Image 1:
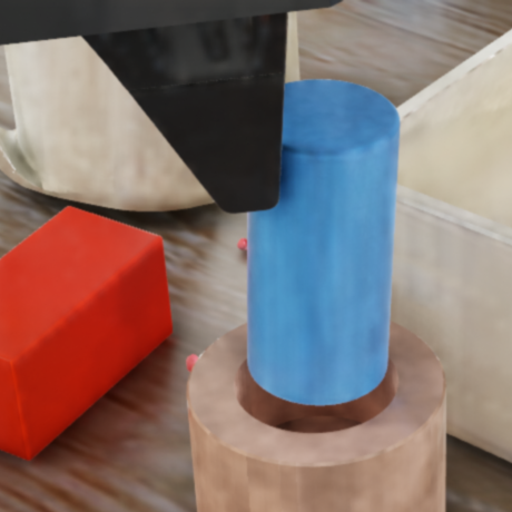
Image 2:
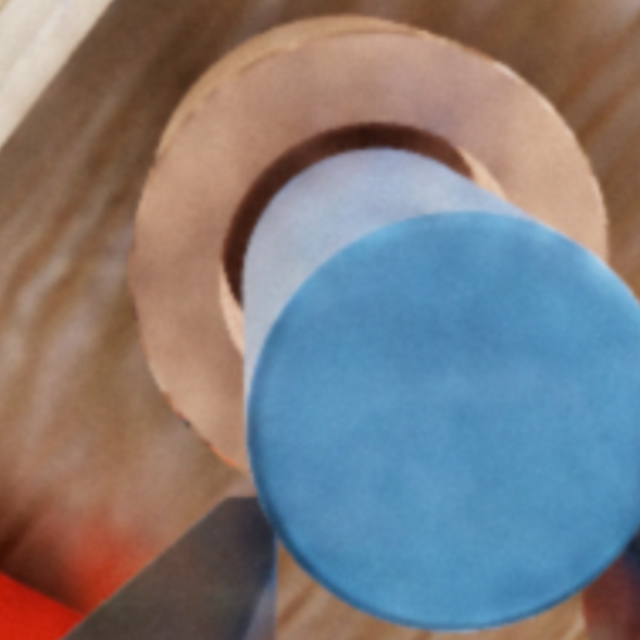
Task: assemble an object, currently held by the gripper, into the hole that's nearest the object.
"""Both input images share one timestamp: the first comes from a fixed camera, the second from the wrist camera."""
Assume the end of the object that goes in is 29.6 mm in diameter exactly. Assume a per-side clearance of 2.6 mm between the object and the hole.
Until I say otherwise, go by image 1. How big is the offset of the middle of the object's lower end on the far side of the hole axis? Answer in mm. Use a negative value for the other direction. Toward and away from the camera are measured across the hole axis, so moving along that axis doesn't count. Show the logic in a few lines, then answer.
Image 1: leading end at [317, 364], hole at [316, 381]
Image 2: leading end at [376, 283], hole at [374, 278]
Let g be the gap along the axis, d the offset away from image 1's camera, and s the offset to the right in image 1
s ≈ 0.4 mm
In image 1 it looks 3.6 mm out along the axis: 0.8 g + 0.6 d = 3.6
In image 2 it looks 0.0 mm across the axis (right is positive): -0.91 d + 0.42 s = 0.0
Solving: g = 4.4 mm, d = 0.2 mm
Final answer: 0.2
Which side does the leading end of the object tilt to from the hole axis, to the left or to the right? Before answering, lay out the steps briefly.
Leading end at [317, 364]
50 mm back along its center line: [324, 158]
If it were straight, that would be at [308, 159]
The difference has a component of 15.6 px to the right
At about 5.11 px/mm, that's 15.6 / 5.11 = 3.1 mm
Its back end leans asin(3.1 / 50) = 4° that way, so its leading end points to the left
Final answer: Left
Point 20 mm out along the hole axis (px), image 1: [312, 304]
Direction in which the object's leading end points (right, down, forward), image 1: [-0.04, 0.79, 0.61]
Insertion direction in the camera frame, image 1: [0.02, 0.78, 0.62]
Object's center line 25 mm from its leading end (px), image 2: [404, 327]
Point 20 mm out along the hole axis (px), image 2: [395, 322]
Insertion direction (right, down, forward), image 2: [-0.09, -0.26, 0.96]
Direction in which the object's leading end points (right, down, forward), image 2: [-0.08, -0.20, 0.98]
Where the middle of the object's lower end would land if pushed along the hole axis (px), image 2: [372, 275]
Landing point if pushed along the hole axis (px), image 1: [318, 381]
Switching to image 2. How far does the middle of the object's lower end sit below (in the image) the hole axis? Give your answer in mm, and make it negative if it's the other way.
-0.4
